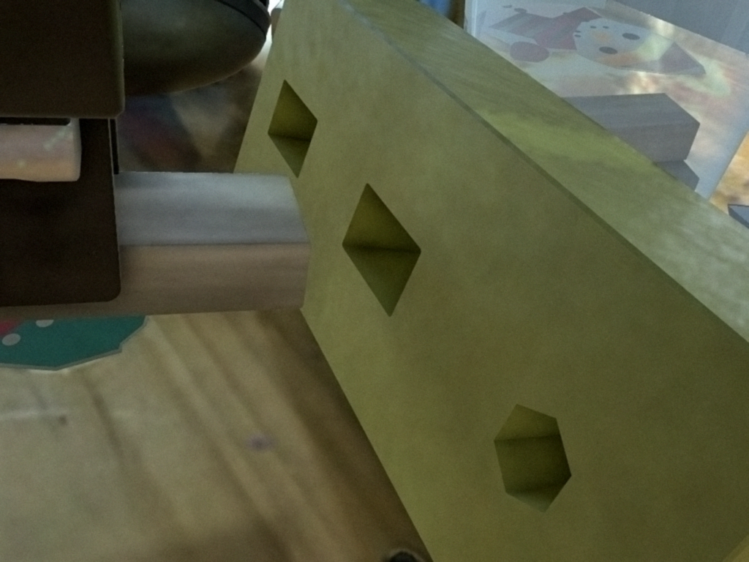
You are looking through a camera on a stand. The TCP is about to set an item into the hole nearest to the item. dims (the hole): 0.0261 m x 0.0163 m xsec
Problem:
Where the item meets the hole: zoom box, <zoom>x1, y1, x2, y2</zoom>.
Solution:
<zoom>0, 0, 450, 450</zoom>
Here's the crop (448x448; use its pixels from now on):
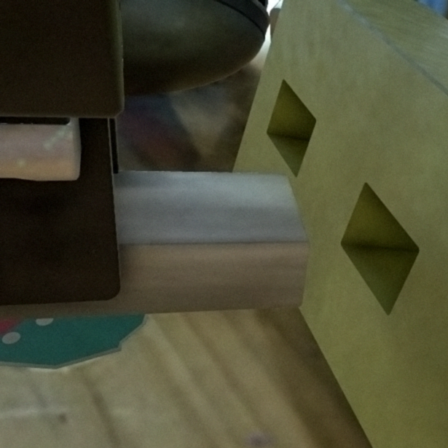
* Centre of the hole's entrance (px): x=376, y=246
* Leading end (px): x=294, y=237
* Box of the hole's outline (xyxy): [340, 180, 420, 317]
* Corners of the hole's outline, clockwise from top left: x=365, y=180, x=420, y=249, x=388, y=317, x=340, y=243
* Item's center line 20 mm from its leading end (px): x=187, y=239
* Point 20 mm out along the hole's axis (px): x=288, y=238
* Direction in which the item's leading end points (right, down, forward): [0.95, -0.03, 0.32]
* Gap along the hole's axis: 18.7 mm
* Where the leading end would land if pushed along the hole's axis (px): x=376, y=245
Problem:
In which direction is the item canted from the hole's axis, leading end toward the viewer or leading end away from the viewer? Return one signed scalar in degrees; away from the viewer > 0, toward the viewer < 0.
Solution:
-13.5
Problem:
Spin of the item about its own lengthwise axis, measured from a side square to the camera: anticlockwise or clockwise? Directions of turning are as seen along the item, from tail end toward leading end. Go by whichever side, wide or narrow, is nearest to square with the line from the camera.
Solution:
Clockwise
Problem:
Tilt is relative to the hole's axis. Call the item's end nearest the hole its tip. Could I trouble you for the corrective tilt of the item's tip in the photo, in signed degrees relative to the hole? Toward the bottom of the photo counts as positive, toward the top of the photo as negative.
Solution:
+6.2°
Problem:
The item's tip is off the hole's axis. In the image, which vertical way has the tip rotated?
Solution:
Up
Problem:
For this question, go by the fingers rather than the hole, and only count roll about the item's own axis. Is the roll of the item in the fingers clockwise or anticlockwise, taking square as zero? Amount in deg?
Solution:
2.8° anticlockwise
